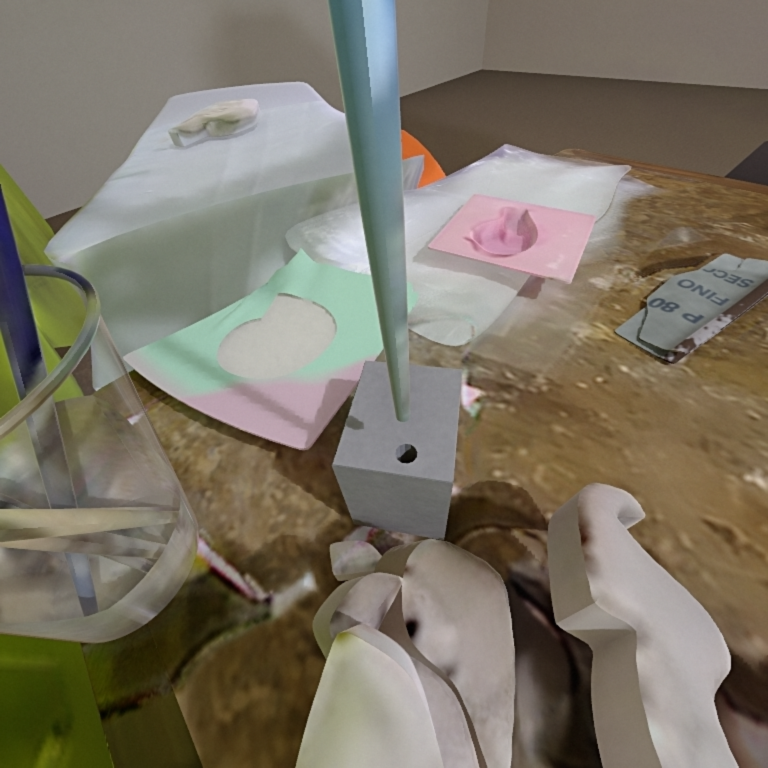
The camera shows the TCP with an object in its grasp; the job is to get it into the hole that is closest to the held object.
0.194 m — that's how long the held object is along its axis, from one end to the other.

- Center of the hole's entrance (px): [406, 453]
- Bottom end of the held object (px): [403, 416]
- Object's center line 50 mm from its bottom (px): [384, 201]
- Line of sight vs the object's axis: 36°
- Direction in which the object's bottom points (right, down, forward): [0.09, 0.66, 0.75]
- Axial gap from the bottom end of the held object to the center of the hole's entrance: 17 mm
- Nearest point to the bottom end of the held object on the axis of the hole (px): [404, 417]
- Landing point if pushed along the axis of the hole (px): [405, 451]
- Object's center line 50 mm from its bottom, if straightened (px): [390, 202]

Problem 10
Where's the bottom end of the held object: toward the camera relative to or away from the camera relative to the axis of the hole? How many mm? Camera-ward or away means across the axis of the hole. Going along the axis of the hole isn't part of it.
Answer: Away, 1 mm

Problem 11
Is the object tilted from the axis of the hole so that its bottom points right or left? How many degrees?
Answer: Right, 1°

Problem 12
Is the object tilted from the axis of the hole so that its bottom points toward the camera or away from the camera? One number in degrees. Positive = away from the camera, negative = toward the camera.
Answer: -1
